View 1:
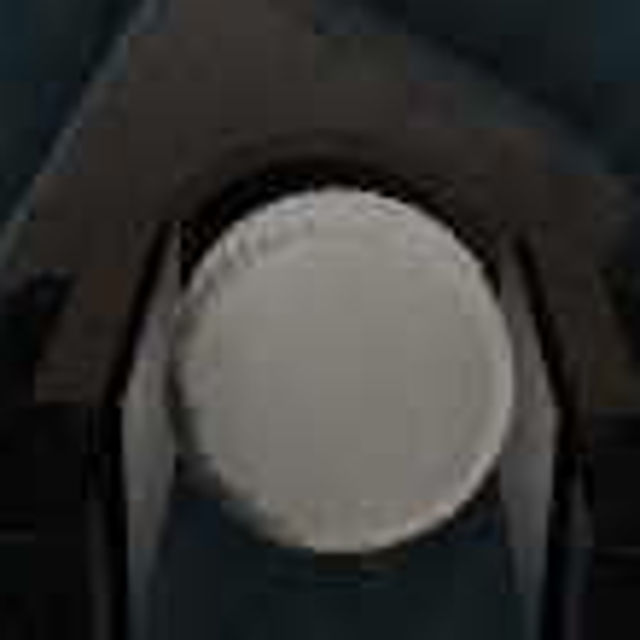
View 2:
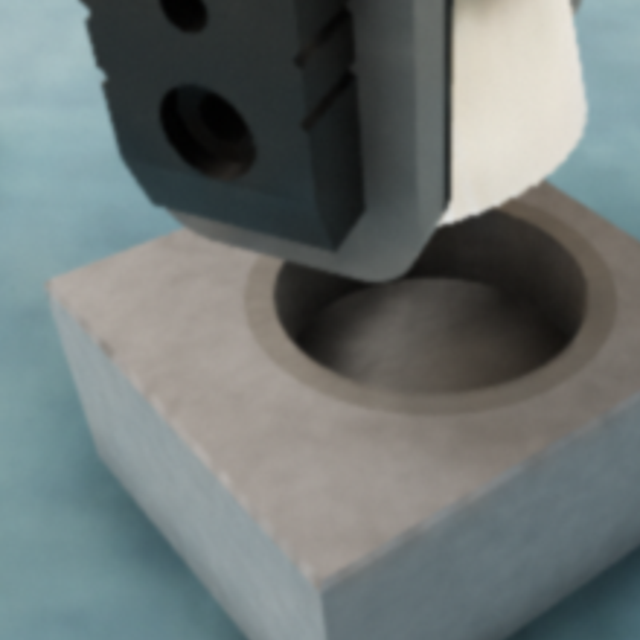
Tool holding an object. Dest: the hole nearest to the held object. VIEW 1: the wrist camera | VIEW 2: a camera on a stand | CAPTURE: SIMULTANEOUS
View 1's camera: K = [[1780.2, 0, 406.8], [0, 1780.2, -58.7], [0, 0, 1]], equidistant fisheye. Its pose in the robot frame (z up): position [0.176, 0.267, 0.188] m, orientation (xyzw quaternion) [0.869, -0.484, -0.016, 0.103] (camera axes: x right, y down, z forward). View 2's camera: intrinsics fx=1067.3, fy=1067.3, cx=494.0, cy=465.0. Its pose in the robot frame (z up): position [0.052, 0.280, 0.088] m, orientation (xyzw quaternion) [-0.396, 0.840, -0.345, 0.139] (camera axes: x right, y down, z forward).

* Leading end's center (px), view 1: (339, 350)
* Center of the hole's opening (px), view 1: (320, 304)
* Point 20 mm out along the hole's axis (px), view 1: (325, 391)
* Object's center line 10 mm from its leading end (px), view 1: (338, 372)
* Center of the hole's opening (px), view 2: (432, 287)
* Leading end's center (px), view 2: (421, 143)
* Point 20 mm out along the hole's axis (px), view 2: (431, 95)
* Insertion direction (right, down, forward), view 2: [-0.04, 0.69, 0.72]
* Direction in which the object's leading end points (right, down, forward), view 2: [0.19, 0.70, 0.68]
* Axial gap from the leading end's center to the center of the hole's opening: 14 mm
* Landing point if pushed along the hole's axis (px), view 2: (422, 276)
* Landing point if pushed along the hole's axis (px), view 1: (333, 289)
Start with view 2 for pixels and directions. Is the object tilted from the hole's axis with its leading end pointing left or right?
Right
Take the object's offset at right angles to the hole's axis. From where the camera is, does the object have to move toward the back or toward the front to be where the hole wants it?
front
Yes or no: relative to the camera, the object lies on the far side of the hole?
Yes
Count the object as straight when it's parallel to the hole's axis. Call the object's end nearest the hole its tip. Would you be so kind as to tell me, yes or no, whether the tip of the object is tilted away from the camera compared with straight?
No
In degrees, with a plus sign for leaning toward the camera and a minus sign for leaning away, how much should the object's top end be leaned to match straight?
+3°
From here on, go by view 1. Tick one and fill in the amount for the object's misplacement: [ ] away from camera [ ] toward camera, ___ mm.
Toward camera, 1 mm
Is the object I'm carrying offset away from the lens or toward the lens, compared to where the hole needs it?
It's offset toward the lens.
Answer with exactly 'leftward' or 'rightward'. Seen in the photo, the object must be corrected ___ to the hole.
leftward
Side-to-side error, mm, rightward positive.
1 mm
